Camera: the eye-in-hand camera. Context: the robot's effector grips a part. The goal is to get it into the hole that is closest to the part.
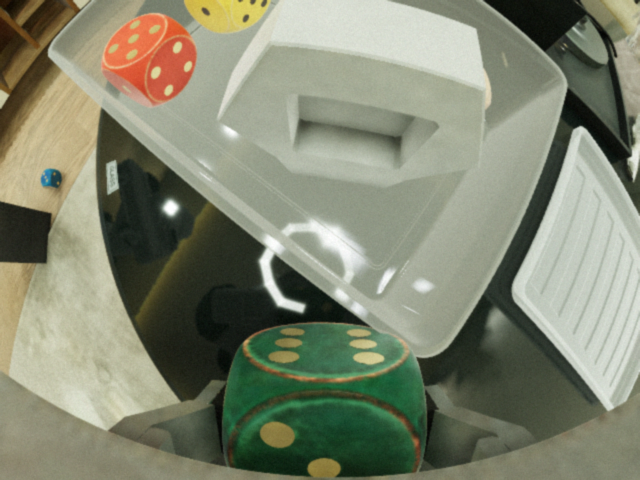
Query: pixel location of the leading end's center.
[325, 343]
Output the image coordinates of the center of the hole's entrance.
[354, 138]
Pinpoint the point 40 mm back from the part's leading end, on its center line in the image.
[322, 450]
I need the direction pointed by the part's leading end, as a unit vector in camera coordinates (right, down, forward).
[0.02, -1.00, 0.01]
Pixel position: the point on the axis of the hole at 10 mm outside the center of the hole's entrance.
[351, 161]
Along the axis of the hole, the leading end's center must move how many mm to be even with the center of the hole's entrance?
73 mm
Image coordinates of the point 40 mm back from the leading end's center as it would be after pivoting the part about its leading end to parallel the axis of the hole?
[306, 454]
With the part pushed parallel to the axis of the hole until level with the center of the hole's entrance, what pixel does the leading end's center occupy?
[360, 104]
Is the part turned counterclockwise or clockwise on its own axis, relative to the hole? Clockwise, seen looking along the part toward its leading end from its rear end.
Counterclockwise
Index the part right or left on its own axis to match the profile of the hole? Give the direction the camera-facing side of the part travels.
Right
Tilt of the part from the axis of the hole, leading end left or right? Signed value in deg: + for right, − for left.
-7
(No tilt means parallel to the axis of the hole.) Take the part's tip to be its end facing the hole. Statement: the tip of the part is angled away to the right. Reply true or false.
false
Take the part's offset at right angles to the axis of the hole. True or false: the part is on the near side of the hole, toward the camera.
True
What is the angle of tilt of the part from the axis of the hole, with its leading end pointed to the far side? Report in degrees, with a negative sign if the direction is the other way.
-5
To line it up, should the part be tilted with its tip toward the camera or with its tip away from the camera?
Tilt it 5° with its tip away from the camera.
